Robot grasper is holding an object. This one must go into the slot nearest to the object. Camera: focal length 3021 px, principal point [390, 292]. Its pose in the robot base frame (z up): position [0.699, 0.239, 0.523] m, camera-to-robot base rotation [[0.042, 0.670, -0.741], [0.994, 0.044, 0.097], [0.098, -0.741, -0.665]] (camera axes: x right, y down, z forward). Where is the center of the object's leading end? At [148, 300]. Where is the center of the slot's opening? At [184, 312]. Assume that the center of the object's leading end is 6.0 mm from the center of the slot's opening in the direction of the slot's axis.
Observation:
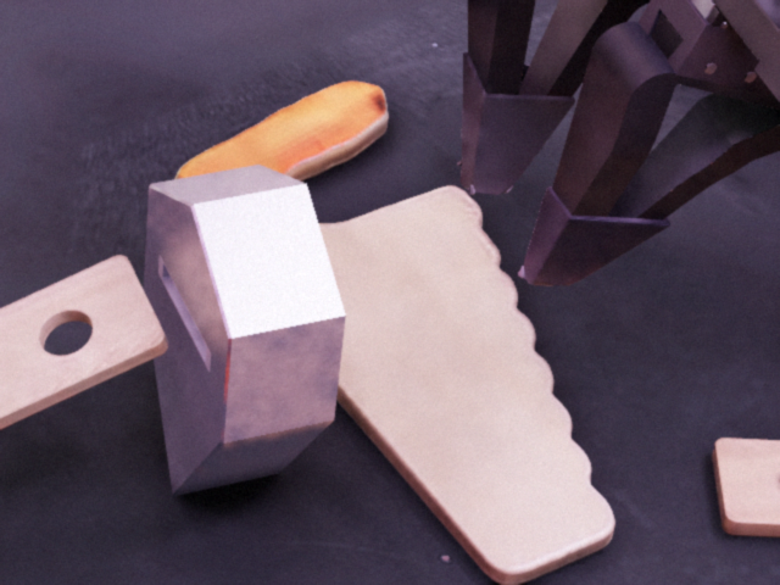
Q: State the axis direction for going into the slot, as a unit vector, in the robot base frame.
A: [-0.34, 0.94, 0.00]

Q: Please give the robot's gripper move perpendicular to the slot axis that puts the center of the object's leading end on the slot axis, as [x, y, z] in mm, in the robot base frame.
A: [6.9, 2.4, 1.1]

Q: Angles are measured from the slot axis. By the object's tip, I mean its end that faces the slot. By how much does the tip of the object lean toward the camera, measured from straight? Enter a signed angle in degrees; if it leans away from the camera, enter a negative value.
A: 13.8°

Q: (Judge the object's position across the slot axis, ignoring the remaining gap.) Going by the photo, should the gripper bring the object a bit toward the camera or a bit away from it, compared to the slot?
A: A bit toward the camera, 6.0 mm.

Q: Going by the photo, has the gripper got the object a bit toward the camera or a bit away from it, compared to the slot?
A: A bit away from the camera, 6.0 mm.

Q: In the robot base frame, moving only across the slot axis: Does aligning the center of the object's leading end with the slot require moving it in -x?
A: No

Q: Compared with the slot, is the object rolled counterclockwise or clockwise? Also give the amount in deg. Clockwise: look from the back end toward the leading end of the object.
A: 5.3° clockwise

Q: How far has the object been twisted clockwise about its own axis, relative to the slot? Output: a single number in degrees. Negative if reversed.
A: 5.3

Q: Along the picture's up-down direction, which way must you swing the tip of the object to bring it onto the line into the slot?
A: Downward

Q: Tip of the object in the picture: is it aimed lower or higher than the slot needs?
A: higher

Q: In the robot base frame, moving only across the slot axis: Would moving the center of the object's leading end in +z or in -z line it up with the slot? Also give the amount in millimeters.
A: 1.1 mm +z

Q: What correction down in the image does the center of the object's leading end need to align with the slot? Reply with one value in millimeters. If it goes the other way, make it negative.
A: 4.4

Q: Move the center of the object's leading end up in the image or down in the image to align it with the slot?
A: Down

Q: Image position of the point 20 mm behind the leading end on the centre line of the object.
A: [68, 337]

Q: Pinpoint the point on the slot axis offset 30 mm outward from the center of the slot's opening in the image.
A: [57, 337]

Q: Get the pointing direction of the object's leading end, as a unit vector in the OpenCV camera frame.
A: [0.90, -0.42, 0.10]

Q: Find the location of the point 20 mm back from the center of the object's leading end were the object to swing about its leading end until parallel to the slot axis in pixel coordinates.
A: [64, 316]

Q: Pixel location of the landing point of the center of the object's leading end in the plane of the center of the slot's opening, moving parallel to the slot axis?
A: [173, 295]
